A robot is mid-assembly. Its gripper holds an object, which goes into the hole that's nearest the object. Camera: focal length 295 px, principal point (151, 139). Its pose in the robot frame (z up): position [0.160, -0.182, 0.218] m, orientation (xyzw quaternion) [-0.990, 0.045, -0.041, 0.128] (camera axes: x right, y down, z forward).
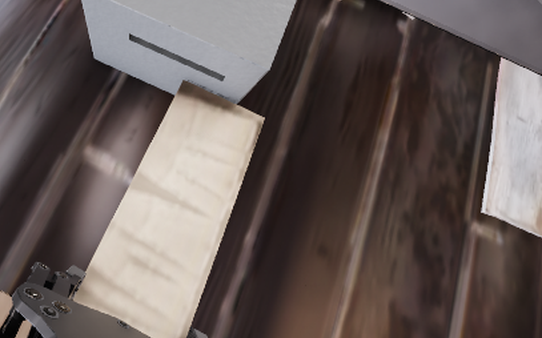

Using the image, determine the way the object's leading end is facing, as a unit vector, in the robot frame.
[0.52, 0.85, -0.10]
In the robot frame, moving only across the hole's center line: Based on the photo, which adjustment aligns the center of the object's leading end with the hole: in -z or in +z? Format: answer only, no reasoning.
+z
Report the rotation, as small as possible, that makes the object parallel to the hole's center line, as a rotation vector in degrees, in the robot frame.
[5, -3, 1]
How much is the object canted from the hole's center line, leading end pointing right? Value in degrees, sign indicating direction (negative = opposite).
1
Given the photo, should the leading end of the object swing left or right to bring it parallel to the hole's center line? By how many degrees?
left, 1°
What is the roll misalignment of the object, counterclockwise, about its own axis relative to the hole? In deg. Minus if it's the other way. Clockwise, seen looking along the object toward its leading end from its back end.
0
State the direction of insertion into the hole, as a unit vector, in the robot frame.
[0.51, 0.86, 0.00]
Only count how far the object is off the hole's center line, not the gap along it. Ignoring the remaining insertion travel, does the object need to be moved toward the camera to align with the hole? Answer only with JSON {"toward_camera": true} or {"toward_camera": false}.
{"toward_camera": true}
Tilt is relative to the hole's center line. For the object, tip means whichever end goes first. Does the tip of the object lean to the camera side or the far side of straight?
It leans to the far side, by 6°.
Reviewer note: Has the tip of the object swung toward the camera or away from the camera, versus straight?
The tip has swung 6° away from the camera.
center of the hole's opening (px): (176, 57)
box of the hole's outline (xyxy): [129, 33, 226, 81]
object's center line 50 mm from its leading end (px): (197, 158)
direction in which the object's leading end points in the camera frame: [0.42, -0.83, 0.36]
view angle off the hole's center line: 59°
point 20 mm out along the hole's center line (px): (164, 82)
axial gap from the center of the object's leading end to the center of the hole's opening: 2.2 mm
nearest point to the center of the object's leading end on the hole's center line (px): (175, 60)
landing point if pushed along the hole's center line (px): (224, 96)
